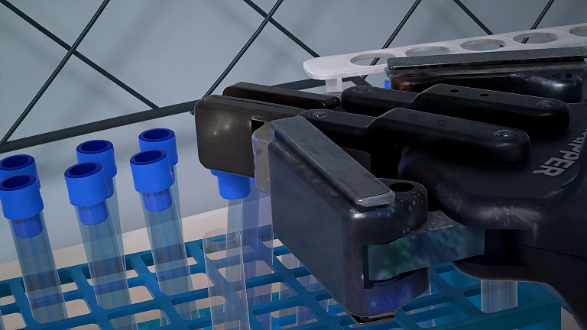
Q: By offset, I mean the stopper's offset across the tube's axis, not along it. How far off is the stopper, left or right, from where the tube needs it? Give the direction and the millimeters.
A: 6 mm right
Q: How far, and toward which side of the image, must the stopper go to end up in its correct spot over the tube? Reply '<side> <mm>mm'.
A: left 6mm
